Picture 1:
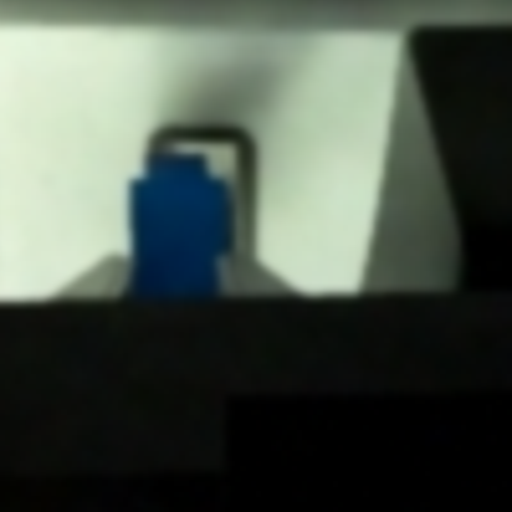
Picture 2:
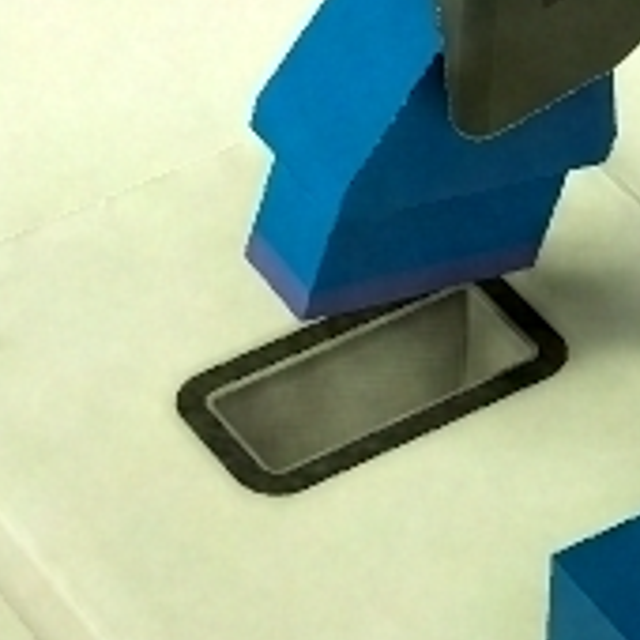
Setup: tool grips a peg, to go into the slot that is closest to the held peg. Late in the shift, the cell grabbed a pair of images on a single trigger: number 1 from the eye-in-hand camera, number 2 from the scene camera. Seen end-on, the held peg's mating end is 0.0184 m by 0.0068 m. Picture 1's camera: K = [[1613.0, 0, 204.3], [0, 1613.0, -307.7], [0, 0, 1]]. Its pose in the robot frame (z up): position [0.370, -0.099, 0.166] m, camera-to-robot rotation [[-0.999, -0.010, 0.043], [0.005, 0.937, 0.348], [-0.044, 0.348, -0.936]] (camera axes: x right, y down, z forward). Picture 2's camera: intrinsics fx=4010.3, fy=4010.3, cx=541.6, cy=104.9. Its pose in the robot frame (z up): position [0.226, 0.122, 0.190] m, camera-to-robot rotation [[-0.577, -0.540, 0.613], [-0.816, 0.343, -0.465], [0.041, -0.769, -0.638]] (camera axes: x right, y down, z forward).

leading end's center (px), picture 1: (176, 234)
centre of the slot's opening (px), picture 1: (202, 217)
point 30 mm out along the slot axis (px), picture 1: (187, 422)
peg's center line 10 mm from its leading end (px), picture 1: (178, 278)
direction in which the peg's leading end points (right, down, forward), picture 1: [-0.03, -0.12, 0.99]
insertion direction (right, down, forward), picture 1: [0.04, -0.35, 0.94]
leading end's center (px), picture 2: (390, 261)
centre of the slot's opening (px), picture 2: (373, 375)
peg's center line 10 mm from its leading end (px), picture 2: (432, 137)
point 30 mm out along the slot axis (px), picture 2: (380, 0)
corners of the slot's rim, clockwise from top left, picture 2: (209, 398), (467, 284), (535, 352), (274, 471)
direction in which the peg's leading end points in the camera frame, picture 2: [-0.28, 0.78, 0.56]
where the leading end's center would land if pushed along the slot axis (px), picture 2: (389, 336)
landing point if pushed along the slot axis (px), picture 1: (180, 196)
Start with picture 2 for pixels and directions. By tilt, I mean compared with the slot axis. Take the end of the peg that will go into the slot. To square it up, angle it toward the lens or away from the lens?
Away from the lens
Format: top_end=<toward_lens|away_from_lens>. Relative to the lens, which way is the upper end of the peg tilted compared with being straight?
top_end=away_from_lens
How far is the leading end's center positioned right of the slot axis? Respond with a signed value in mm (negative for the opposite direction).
+0.9
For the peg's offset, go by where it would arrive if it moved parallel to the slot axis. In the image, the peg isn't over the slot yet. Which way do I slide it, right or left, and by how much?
Left, 0.9 mm
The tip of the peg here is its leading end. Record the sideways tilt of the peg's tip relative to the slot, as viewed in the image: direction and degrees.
Left, 14°
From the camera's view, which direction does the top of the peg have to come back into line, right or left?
Left
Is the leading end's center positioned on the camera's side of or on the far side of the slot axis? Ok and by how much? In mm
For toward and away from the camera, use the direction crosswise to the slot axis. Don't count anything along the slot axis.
3.6 mm to the far side
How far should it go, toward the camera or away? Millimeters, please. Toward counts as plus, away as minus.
+3.6 mm
